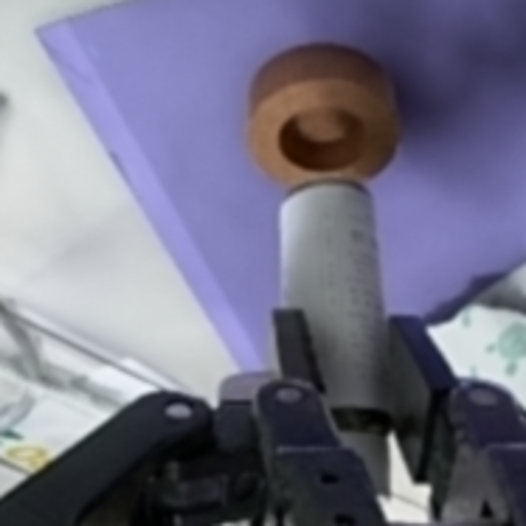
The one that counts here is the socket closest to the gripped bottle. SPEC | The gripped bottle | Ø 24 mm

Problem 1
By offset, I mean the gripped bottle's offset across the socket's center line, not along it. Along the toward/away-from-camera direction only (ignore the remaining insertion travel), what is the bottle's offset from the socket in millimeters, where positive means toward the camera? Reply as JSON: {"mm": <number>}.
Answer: {"mm": 2.0}
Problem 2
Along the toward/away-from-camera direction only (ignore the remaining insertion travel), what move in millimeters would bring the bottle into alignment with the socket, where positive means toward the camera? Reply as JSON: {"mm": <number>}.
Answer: {"mm": -2.0}
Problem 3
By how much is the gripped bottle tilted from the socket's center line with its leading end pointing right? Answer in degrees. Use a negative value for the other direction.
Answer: -1
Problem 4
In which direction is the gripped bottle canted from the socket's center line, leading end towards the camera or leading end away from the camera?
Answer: Towards
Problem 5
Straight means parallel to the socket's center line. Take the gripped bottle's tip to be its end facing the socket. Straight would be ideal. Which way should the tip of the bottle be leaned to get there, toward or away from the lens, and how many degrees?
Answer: Away from the lens, 9°
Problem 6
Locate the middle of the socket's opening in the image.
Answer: (323, 140)
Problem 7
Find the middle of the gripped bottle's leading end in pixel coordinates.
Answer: (327, 200)
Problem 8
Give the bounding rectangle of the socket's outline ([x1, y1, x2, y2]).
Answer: [277, 106, 369, 172]
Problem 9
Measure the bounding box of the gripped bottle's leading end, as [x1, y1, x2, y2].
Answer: [281, 173, 373, 224]
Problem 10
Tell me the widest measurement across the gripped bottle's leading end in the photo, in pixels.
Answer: 92 px
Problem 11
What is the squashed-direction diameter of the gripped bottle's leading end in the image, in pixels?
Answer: 51 px
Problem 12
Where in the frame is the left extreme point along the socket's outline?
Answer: (277, 143)
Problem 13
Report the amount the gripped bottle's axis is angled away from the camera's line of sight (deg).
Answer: 56°
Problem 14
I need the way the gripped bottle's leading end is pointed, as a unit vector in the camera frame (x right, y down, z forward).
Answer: [0.03, -0.88, 0.48]
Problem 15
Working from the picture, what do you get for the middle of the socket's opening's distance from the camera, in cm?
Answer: 21.0 cm
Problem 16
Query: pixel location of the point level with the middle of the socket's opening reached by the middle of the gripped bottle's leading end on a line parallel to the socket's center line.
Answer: (323, 135)
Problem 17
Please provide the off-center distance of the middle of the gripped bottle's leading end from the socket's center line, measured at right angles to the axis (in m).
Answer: 0.0020 m
